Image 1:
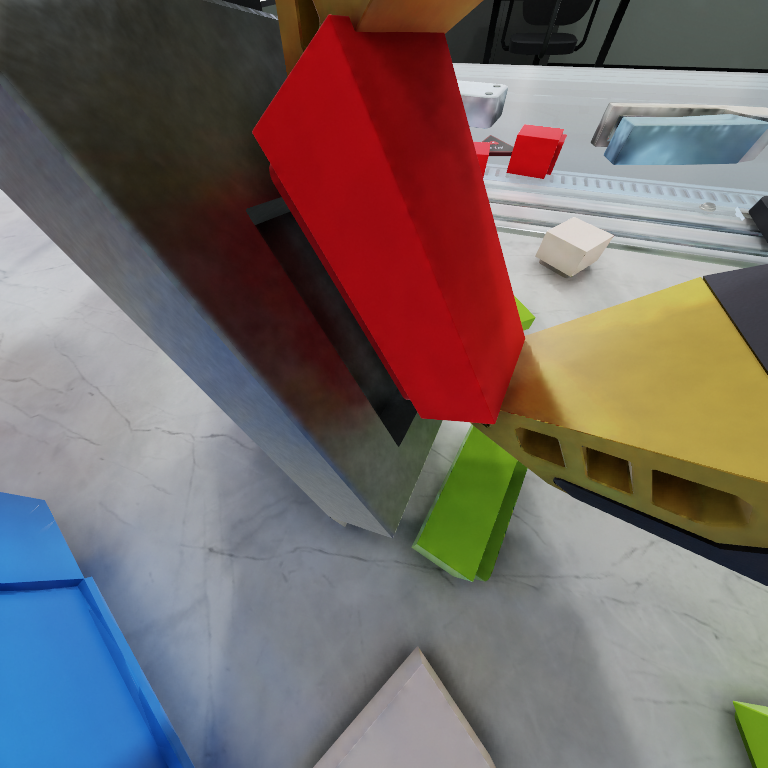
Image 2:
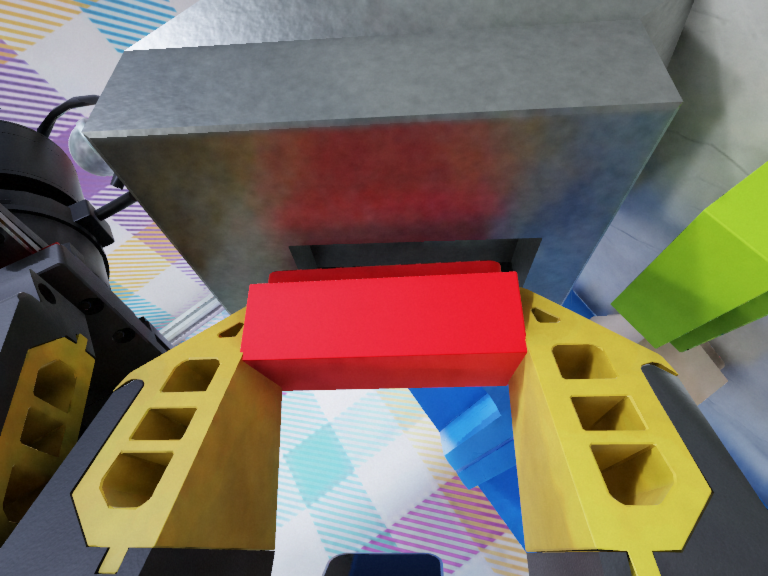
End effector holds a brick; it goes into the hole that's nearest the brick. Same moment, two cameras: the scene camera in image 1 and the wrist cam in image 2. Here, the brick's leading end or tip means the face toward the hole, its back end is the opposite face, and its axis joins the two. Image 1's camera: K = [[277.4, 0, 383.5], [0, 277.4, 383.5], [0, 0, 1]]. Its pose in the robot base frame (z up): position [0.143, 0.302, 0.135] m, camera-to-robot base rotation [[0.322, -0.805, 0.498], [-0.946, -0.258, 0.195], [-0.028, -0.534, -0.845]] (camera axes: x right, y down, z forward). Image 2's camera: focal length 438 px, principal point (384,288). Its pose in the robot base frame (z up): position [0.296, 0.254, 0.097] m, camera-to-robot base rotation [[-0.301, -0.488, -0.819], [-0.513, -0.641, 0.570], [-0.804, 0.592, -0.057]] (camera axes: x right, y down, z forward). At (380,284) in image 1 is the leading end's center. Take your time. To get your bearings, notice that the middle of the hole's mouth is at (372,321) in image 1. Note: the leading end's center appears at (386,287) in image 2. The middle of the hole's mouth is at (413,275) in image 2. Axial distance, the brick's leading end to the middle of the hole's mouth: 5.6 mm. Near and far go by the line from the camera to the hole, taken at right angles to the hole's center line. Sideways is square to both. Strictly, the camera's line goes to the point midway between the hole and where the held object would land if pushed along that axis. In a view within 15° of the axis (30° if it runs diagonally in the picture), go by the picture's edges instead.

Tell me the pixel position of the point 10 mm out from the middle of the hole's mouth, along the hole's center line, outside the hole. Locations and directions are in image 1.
(402,312)
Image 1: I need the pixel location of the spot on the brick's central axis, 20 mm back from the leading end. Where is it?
(453,258)
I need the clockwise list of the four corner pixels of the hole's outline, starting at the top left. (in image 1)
(244,209), (341,177), (435,376), (398,447)
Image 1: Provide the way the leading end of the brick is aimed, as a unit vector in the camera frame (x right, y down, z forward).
[-0.74, 0.02, 0.68]
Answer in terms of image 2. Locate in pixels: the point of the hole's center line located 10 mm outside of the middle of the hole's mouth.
(414,306)
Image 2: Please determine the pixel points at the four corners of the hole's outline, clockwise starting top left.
(287,245), (542,237), (517,300), (313,305)
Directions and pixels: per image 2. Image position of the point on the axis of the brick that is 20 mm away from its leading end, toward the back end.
(386,359)
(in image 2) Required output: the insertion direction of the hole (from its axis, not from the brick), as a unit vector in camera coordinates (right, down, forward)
[0.01, -0.86, 0.51]
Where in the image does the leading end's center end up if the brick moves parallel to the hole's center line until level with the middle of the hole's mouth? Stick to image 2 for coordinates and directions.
(386,270)
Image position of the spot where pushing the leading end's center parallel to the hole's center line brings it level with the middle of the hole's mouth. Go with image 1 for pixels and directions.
(363,290)
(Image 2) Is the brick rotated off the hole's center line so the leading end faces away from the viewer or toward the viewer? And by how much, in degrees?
Toward, 5°
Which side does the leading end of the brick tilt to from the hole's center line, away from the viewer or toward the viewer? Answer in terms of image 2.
Toward
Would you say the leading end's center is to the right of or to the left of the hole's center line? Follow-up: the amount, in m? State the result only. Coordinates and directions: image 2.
Left, 0.0077 m
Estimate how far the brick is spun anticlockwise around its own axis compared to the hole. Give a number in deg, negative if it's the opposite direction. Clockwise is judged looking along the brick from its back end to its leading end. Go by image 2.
2
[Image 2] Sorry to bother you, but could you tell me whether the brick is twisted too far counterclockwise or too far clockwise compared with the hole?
Counterclockwise
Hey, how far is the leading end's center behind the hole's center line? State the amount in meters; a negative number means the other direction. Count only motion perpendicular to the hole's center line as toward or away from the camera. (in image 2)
-0.0027
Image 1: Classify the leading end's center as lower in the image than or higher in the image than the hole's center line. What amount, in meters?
Higher, 0.0081 m
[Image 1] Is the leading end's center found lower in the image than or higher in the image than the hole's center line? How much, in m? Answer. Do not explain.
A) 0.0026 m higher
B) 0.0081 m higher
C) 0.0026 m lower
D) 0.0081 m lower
B
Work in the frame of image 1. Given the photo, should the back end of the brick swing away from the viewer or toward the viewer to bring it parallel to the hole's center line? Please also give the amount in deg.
Away, 5°
